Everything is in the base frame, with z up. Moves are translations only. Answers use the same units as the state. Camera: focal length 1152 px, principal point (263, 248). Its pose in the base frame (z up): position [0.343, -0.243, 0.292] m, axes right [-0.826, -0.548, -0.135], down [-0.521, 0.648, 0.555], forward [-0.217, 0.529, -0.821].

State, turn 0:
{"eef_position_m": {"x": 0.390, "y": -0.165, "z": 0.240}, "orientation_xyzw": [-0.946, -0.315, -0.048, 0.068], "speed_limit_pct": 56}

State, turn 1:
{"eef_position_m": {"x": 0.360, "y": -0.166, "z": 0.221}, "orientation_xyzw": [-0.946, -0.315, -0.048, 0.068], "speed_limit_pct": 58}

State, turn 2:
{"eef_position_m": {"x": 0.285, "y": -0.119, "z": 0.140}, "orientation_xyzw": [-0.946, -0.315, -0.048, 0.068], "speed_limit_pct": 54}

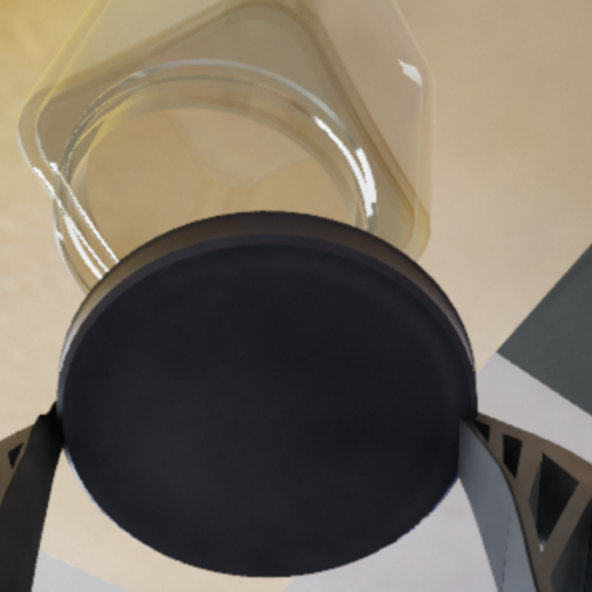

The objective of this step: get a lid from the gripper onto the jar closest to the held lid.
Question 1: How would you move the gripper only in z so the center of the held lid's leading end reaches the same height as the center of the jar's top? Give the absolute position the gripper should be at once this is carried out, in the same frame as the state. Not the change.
{"x": 0.285, "y": -0.119, "z": 0.102}
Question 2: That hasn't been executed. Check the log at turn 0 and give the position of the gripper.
{"x": 0.390, "y": -0.165, "z": 0.240}
